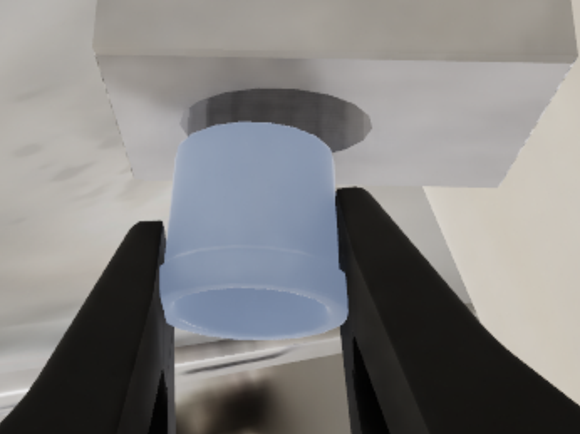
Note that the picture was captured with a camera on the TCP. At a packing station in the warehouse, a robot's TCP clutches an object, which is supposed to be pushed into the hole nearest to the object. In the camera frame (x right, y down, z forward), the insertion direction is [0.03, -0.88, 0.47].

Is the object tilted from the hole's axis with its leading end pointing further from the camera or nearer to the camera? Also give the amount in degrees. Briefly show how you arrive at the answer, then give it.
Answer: If it were straight, the object would be seen about 70° from end-on
It's seen about 66° from end-on
Its rear end leans 70 - 66 = 4° nearer to the camera, so its leading end points further from the camera
=> Further, 4°

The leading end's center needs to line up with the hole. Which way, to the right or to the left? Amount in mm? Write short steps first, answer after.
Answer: Leading end at [254, 154], hole at [275, 126]
Gap along the axis ≈ 3.3 mm
Pushed straight in, it lands at [255, 125]
Its miss has a component of 20.5 px to the left
Scale that way ≈ 9.29 px/mm
Offset = 20.5 / 9.29 = 2.2 mm
=> Right, 2.2 mm
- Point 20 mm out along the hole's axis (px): [272, 315]
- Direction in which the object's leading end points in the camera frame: [0.03, -0.84, 0.54]
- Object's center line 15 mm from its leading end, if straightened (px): [251, 297]
